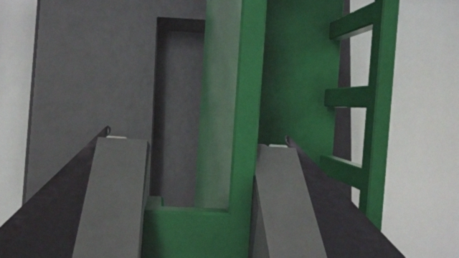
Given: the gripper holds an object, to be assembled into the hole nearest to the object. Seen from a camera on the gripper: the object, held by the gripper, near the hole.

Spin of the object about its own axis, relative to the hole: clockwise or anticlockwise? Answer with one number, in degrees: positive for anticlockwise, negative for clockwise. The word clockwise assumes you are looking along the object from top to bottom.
-1

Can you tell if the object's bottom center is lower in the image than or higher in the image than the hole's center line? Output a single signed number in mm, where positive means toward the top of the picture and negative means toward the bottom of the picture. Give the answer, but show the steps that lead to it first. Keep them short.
Bottom at [268, 94], hole at [218, 142]
Gap along the axis ≈ 26.4 mm
Pushed straight in, it lands at [249, 112]
Its miss has a component of 30.4 px toward the top of the picture
Scale that way ≈ 3.55 px/mm
Offset = 30.4 / 3.55 = 8.6 mm
Final answer: 8.6

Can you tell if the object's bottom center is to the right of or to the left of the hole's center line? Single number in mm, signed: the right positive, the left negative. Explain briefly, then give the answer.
Bottom at [268, 94], hole at [218, 142]
Gap along the axis ≈ 26.4 mm
Pushed straight in, it lands at [249, 112]
Its miss has a component of 31.6 px to the right
Scale that way ≈ 3.55 px/mm
Offset = 31.6 / 3.55 = 8.9 mm
Final answer: 8.9

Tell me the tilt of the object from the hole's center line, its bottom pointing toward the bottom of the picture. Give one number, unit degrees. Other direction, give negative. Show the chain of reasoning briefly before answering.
Bottom at [268, 94]
50 mm back along its center line: [352, 88]
If it were straight, that would be at [345, 18]
The difference has a component of 67.8 px toward the bottom of the picture
At about 7.61 px/mm, that's 67.8 / 7.61 = 8.9 mm
Its top leans asin(8.9 / 50) = 10° that way, so its bottom points toward the top of the picture
Final answer: -10
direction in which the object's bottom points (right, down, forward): [-0.14, -0.06, 0.99]
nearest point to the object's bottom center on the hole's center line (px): [229, 130]
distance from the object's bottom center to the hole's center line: 12.3 mm
